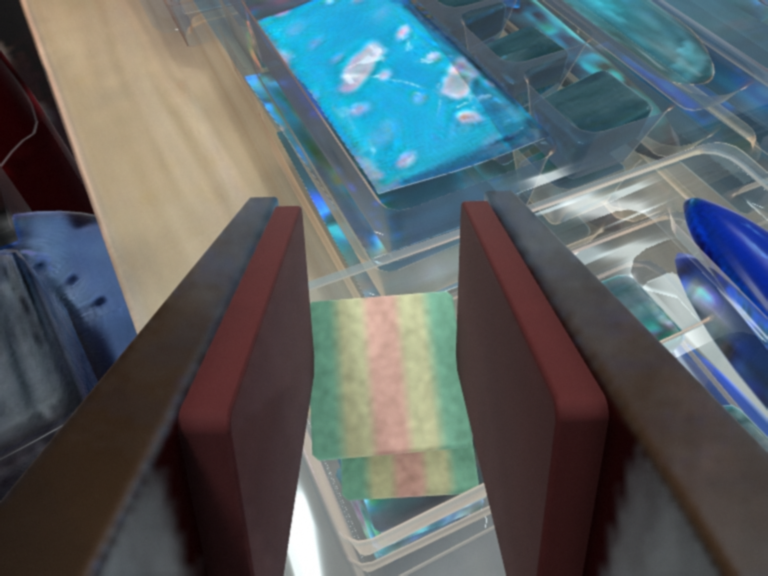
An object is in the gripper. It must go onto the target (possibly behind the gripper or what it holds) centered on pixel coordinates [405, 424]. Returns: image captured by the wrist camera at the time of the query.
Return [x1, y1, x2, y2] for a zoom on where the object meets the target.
[220, 280, 510, 570]
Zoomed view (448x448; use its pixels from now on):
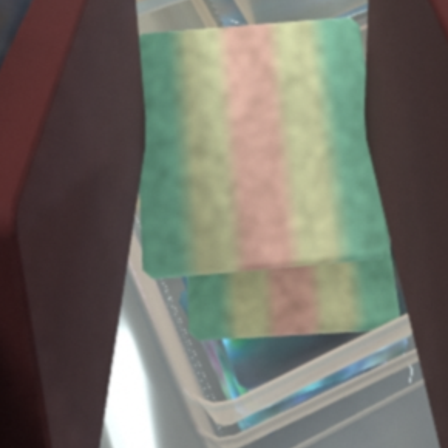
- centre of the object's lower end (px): [256, 146]
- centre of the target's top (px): [286, 223]
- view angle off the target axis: 23°
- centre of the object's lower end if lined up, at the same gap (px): [290, 149]
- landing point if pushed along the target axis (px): [257, 220]
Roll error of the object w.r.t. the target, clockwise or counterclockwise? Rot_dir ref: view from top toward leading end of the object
counterclockwise
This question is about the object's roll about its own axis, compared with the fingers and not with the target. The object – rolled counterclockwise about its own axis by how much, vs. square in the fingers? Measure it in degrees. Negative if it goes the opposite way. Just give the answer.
3
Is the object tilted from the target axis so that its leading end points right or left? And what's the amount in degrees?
left, 1°
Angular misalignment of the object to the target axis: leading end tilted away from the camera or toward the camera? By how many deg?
away, 14°
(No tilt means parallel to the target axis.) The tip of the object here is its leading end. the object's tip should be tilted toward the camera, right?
yes
